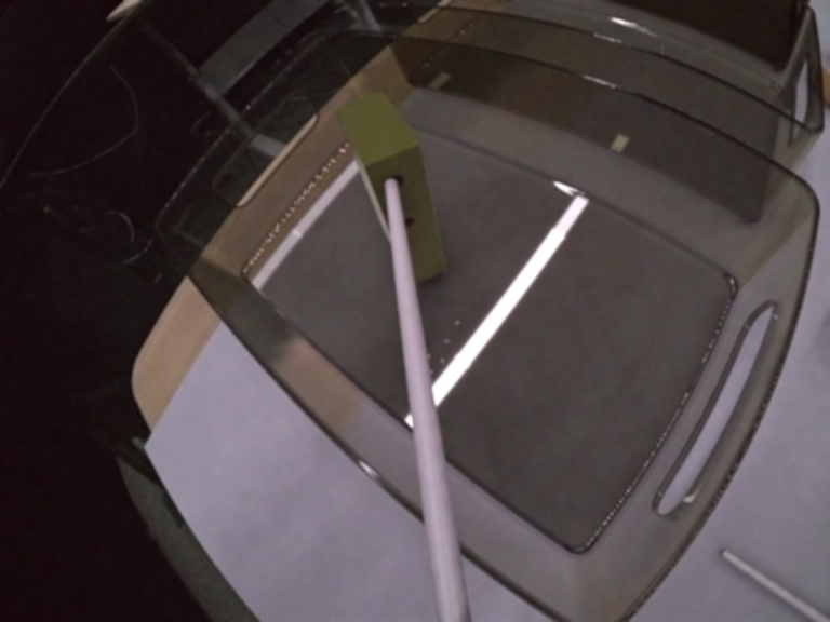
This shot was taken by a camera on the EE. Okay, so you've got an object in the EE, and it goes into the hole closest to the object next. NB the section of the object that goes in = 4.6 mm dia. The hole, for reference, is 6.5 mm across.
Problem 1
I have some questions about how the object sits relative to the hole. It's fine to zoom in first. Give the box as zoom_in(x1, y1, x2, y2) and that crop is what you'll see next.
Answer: zoom_in(350, 130, 460, 240)
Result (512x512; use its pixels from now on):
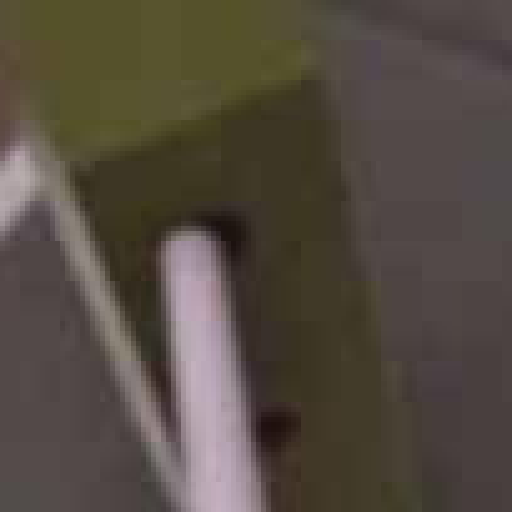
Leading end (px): (189, 245)
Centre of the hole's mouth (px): (210, 247)
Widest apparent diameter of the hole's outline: 88 px
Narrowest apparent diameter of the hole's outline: 60 px
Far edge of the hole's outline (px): (224, 273)
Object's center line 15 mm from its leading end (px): (208, 380)
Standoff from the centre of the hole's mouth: 1.5 mm
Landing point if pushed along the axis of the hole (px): (182, 233)
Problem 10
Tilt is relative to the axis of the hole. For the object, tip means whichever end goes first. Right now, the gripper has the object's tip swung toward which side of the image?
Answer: Right
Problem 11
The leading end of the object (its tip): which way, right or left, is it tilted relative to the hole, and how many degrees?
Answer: Right, 12°
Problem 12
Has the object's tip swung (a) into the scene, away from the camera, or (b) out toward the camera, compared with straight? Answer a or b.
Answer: a
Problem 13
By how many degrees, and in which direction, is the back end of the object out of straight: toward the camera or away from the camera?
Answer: 10°, toward the camera
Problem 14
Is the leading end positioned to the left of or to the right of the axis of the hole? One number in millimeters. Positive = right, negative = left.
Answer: -1.2
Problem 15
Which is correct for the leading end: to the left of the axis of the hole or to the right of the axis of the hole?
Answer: Left
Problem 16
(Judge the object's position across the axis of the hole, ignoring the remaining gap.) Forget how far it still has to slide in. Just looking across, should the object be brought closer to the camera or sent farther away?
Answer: farther away
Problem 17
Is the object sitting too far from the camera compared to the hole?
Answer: No
